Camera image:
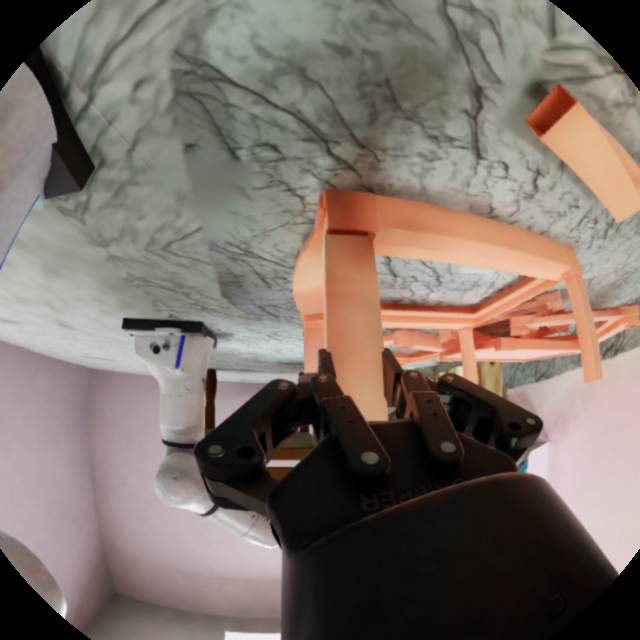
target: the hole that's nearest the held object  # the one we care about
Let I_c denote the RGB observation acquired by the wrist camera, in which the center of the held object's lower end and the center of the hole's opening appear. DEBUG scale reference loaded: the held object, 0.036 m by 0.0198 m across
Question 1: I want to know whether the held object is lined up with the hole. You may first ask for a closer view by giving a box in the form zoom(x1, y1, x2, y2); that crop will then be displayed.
zoom(240, 160, 460, 380)
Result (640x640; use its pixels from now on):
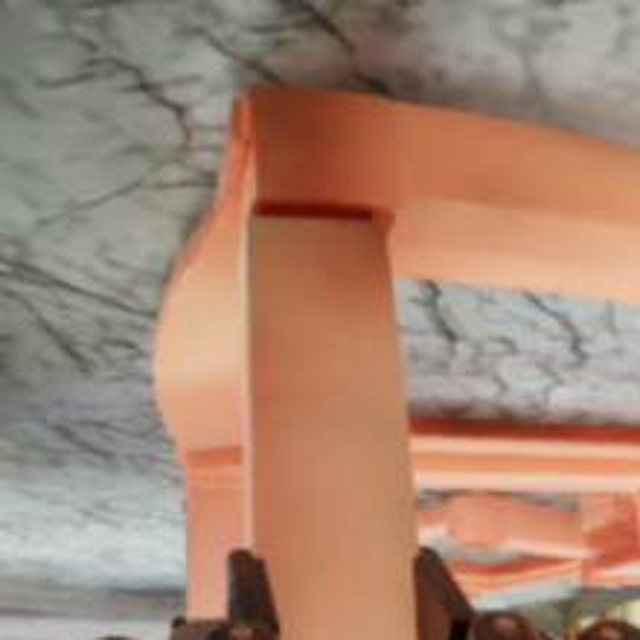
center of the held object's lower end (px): x=310, y=241
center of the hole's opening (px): x=323, y=227
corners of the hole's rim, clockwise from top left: x=260, y=200, x=401, y=212, x=379, y=253, x=249, y=243
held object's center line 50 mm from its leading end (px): x=323, y=419
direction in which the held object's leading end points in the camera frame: [-0.01, -0.95, 0.32]
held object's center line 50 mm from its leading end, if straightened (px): x=321, y=422
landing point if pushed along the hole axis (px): x=309, y=225
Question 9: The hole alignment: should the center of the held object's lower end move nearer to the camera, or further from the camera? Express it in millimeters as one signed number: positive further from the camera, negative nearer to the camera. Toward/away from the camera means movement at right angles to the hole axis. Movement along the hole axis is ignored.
1.7
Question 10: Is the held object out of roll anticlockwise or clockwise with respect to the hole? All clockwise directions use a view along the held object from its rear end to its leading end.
anticlockwise
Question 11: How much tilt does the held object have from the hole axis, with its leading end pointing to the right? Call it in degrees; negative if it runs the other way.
-0.4
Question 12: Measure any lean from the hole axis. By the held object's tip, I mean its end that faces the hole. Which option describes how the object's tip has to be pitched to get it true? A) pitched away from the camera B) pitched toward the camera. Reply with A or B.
B
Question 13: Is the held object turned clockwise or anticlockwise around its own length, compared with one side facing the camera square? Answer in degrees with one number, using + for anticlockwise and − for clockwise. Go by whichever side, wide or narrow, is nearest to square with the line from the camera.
-10.4
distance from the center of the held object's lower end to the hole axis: 3.9 mm
